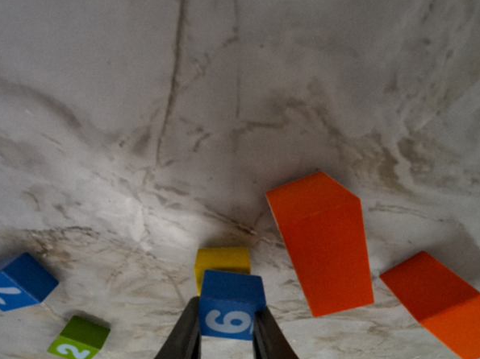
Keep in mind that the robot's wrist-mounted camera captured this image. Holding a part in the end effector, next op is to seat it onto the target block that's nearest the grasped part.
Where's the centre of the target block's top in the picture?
(223, 287)
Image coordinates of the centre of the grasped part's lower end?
(229, 291)
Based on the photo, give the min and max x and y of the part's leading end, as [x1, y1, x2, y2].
[199, 267, 262, 311]
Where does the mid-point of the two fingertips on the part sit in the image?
(228, 302)
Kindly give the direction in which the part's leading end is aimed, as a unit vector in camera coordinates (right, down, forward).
[0.02, -0.43, 0.90]
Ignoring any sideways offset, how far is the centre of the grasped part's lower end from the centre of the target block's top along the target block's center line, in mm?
3.4 mm
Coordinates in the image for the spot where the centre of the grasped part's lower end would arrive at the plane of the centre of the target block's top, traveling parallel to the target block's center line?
(229, 285)
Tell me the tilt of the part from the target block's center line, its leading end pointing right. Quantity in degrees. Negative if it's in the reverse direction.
1
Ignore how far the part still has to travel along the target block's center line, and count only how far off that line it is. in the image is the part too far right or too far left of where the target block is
too far right
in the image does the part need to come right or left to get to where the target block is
left
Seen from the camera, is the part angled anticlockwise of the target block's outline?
No
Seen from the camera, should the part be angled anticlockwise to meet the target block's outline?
Yes
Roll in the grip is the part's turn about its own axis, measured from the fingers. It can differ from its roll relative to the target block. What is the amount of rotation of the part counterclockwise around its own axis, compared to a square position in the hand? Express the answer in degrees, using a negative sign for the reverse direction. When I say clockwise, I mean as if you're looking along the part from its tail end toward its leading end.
-9
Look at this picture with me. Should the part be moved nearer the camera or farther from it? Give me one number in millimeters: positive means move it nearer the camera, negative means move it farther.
-1.6 mm
